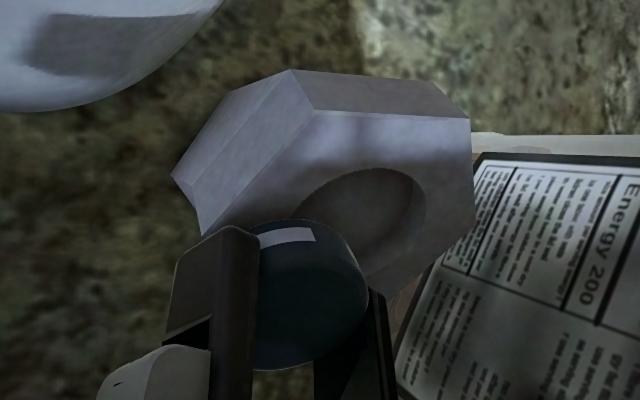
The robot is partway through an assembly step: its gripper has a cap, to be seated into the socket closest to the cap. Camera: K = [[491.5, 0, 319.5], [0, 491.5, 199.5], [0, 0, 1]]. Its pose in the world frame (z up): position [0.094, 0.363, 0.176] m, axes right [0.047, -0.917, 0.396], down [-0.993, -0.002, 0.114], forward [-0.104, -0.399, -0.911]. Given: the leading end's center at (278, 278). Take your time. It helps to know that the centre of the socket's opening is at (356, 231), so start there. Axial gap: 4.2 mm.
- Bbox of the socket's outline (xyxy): [281, 168, 426, 283]
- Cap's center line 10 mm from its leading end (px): (288, 308)
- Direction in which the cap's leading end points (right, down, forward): [-0.28, -0.59, 0.76]
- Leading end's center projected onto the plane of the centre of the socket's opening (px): (274, 266)
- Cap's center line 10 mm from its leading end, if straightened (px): (289, 309)
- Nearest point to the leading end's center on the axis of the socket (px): (362, 242)
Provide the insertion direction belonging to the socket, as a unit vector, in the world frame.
[0.54, 0.00, -0.84]
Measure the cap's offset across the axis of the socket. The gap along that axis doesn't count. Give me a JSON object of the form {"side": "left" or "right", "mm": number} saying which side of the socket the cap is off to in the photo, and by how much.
{"side": "left", "mm": 22.9}
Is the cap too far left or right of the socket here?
left
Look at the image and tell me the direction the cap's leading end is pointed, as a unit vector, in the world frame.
[0.49, -0.04, -0.87]
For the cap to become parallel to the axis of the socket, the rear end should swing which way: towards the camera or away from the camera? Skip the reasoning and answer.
Away
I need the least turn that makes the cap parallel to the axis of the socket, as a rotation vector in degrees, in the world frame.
[2, -3, 1]
